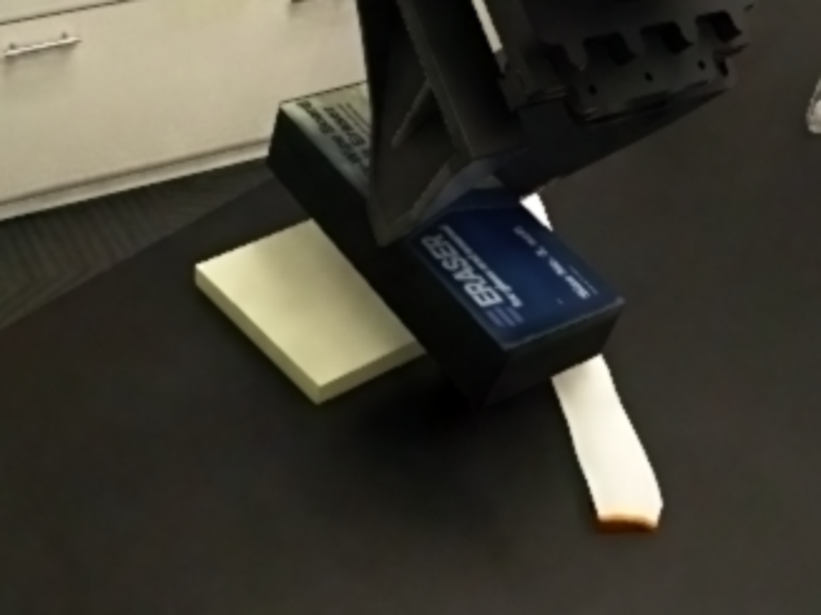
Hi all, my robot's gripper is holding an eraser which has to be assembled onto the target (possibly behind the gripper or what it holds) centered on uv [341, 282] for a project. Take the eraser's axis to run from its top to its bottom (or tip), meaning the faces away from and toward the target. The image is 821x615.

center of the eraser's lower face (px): (422, 255)
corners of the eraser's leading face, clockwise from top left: (264, 164), (380, 132), (601, 358), (476, 411)
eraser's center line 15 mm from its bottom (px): (435, 223)
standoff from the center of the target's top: 14 mm
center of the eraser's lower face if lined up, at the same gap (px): (344, 252)
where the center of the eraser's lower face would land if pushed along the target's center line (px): (418, 286)
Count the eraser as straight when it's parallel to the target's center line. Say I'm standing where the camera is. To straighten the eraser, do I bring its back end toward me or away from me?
Away
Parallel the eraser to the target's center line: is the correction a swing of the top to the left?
yes
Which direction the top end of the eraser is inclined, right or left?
It is inclined to the right.
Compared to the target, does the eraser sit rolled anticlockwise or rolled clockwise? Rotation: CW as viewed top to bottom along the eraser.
clockwise
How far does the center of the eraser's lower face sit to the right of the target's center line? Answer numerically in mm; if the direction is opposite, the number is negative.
+27
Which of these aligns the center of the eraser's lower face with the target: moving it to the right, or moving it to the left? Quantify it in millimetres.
left, 27 mm
